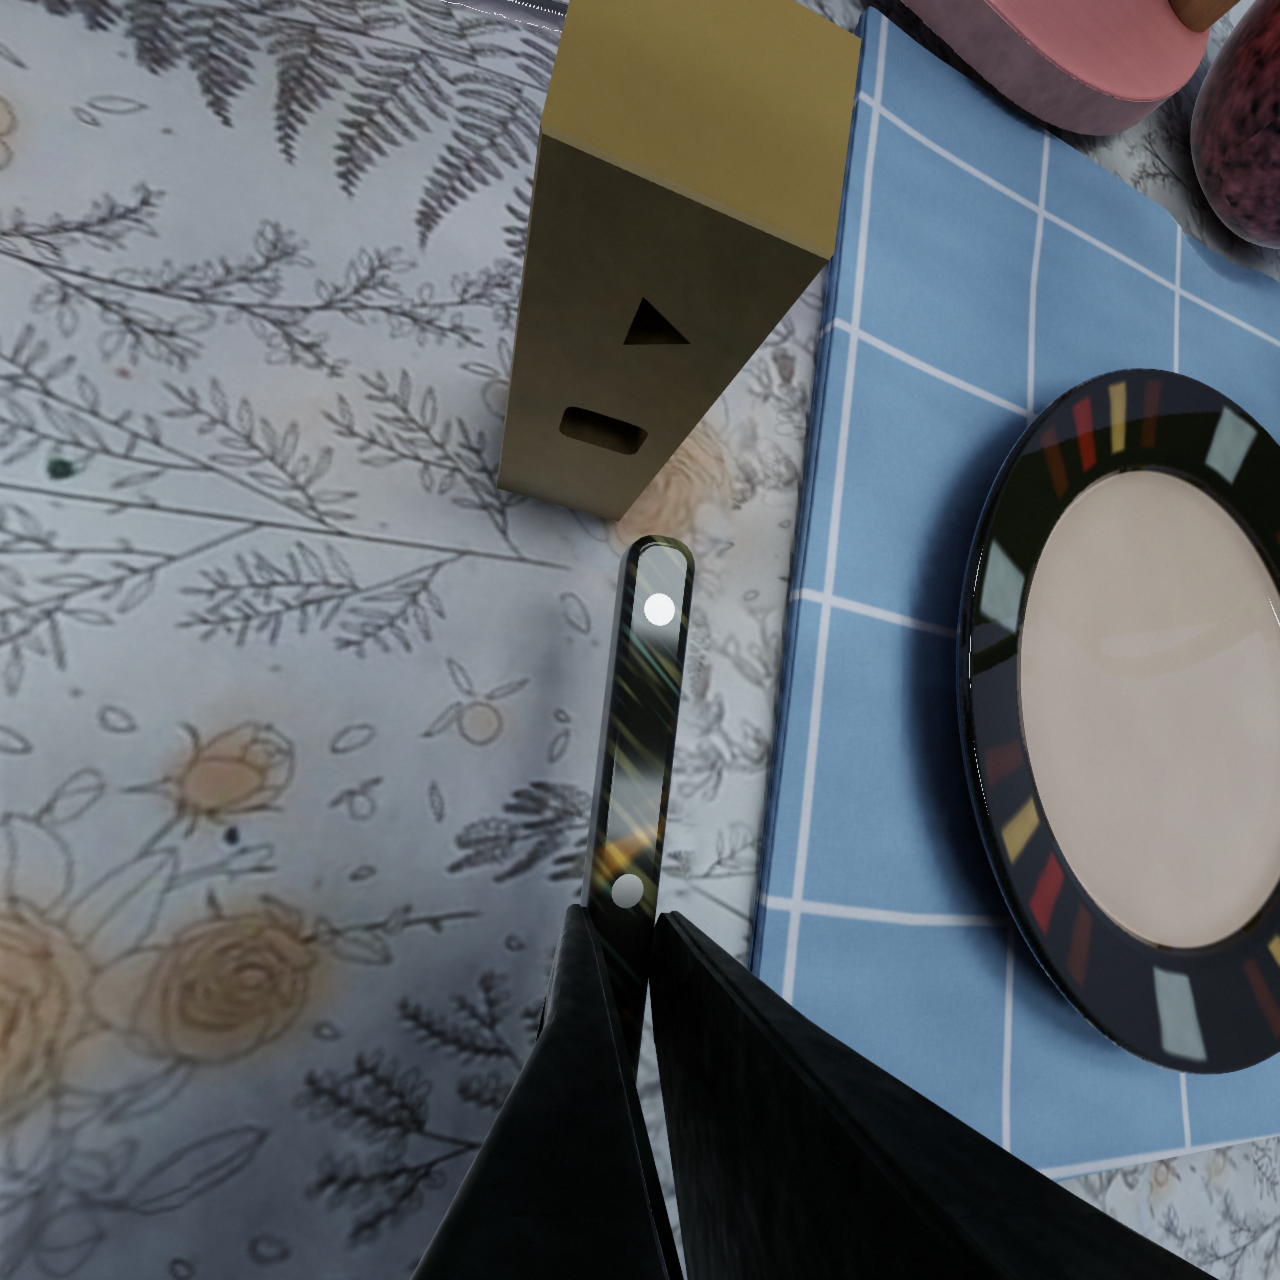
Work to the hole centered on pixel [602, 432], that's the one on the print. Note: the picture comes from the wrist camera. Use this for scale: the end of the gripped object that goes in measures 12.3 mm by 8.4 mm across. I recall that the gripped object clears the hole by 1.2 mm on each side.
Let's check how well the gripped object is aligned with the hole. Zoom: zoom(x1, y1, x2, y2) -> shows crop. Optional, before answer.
zoom(450, 210, 1020, 780)
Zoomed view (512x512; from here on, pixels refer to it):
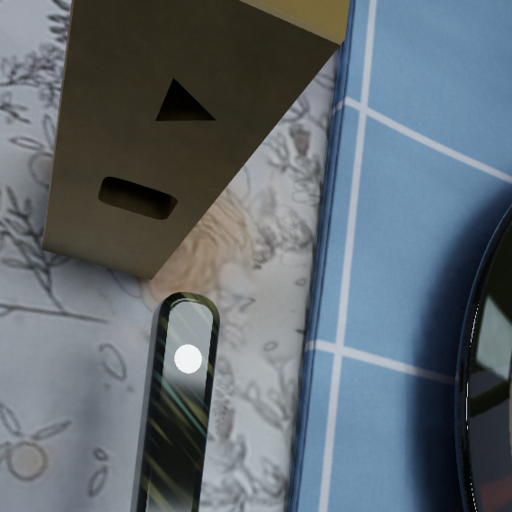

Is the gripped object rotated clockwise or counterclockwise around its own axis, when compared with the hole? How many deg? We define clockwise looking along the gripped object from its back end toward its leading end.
Clockwise, 1°

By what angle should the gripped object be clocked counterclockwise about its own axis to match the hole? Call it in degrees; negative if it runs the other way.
1

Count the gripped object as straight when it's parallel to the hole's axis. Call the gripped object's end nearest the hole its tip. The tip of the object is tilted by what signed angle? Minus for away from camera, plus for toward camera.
+4°

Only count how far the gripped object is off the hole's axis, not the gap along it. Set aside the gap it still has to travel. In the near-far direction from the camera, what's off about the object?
It's too far from the camera.

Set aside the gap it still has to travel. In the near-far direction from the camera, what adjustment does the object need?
Move it nearer the camera.

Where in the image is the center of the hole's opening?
[137, 199]

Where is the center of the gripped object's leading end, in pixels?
[188, 295]

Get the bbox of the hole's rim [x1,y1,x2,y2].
[96, 173, 180, 221]

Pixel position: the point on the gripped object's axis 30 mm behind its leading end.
[171, 448]

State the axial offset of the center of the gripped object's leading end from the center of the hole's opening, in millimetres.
16.8 mm

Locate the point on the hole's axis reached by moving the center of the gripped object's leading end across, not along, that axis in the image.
[121, 279]

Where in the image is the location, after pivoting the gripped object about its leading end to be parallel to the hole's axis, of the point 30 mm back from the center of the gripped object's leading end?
[162, 446]

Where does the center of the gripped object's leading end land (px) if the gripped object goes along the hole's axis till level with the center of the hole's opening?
[201, 217]

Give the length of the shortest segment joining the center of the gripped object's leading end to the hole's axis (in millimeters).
13.5 mm
